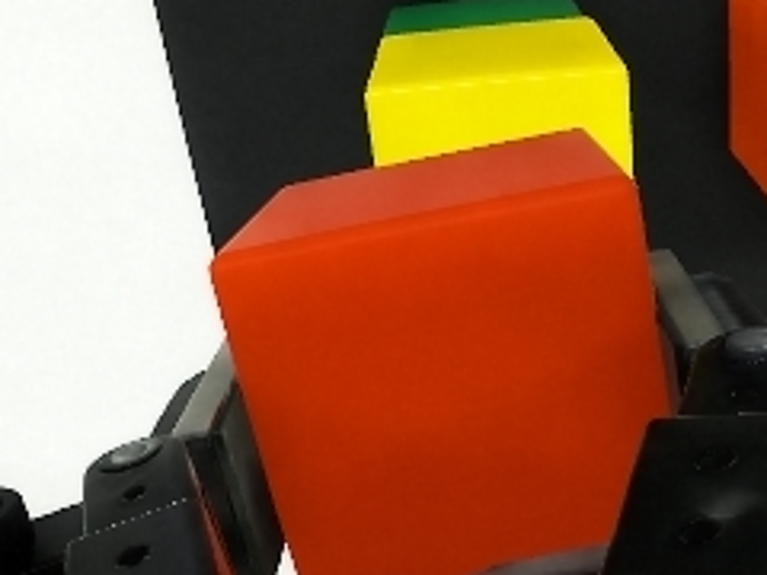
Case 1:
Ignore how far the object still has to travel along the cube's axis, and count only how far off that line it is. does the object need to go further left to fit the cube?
no
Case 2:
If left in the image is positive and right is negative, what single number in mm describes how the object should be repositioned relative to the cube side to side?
-10 mm
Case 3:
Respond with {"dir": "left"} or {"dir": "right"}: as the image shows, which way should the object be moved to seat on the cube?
{"dir": "right"}
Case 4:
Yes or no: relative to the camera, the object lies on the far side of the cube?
Yes
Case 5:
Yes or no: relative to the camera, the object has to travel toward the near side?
Yes
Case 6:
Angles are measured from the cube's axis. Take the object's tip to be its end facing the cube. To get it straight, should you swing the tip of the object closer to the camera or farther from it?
closer
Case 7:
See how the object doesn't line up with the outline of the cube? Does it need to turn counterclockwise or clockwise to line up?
clockwise
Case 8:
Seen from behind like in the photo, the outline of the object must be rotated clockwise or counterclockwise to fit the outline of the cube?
clockwise
